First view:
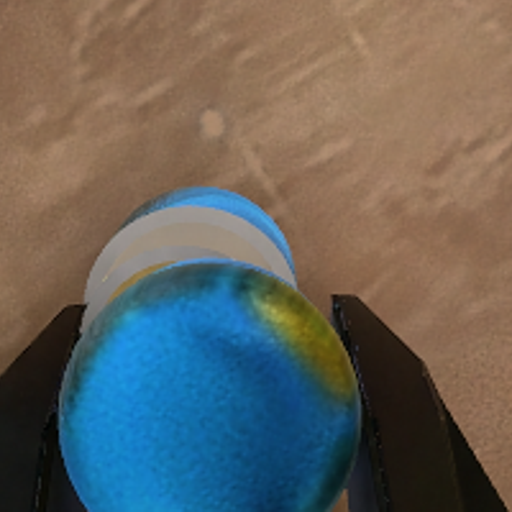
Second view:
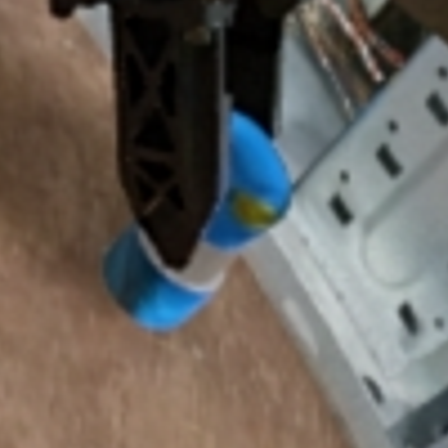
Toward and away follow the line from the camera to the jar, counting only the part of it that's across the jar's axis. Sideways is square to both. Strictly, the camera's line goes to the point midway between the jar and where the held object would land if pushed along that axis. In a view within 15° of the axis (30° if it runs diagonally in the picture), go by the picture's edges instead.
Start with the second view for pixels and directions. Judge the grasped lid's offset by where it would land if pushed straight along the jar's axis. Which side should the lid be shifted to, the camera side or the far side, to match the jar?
The far side, 3.8 mm.
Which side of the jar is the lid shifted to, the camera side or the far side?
The camera side, 3.8 mm.
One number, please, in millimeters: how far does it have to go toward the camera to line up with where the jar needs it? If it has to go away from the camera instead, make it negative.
-3.8 mm
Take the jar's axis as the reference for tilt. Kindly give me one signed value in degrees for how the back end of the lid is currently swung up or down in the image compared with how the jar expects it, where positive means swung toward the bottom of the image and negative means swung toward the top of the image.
+10°
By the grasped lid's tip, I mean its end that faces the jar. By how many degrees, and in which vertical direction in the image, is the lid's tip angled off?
10° up
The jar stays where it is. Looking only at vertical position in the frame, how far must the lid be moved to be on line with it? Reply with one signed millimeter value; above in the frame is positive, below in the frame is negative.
-4.3 mm
